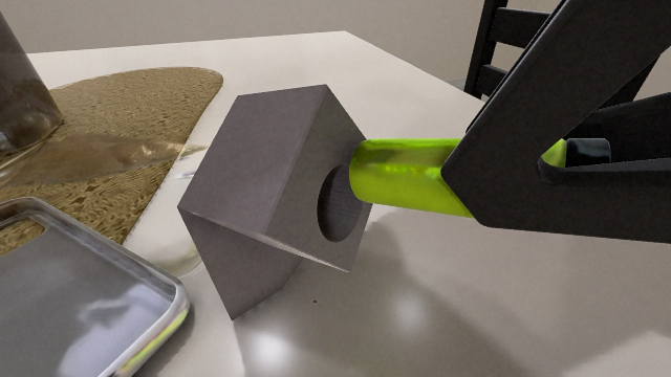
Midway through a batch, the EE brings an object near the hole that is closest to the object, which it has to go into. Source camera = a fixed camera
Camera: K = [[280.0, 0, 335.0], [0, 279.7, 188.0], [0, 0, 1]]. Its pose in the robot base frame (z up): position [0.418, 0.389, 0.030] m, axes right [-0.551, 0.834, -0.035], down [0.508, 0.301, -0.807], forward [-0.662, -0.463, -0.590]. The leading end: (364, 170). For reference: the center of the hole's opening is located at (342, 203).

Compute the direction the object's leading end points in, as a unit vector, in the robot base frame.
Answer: [0.00, -0.97, -0.23]

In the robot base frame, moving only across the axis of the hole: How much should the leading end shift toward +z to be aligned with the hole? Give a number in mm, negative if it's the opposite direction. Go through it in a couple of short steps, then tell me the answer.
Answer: Move toward the bottom of the picture ≈ 9.7 mm, along [0.57, 0.18, -0.80]
Move further from the camera ≈ -3.8 mm, along [-0.82, 0.13, -0.55]
z: 9.7 × -0.8 + -3.8 × -0.55 = -5.7 mm
Answer: -5.7

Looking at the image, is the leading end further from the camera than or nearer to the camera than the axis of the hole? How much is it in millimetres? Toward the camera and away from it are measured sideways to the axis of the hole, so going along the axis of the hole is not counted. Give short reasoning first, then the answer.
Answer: Leading end at (364, 170), hole at (342, 203)
Gap along the axis ≈ 3.2 mm
Pushed straight in, it lands at (354, 169)
Its miss has a component of 7.4 px further from the camera
Scale that way ≈ 1.95 px/mm
Offset = 7.4 / 1.95 = 3.8 mm
Answer: 3.8 mm further

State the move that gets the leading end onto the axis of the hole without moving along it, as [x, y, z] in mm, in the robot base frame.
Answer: [8.7, 1.3, -5.7]

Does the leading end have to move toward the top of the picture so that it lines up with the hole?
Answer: No

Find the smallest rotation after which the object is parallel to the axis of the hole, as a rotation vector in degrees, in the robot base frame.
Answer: [-1, 0, 0]

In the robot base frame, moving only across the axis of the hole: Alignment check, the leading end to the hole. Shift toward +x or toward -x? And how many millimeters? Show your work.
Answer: Move toward the bottom of the picture ≈ 9.7 mm, along [0.57, 0.18, -0.80]
Move further from the camera ≈ -3.8 mm, along [-0.82, 0.13, -0.55]
x: 9.7 × 0.57 + -3.8 × -0.82 = 8.6 mm
Answer: 8.6 mm +x
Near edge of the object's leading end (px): (347, 166)
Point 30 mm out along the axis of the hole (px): (458, 223)
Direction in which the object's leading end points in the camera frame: [-0.80, -0.10, 0.59]
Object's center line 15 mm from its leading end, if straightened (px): (416, 175)
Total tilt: 1 deg
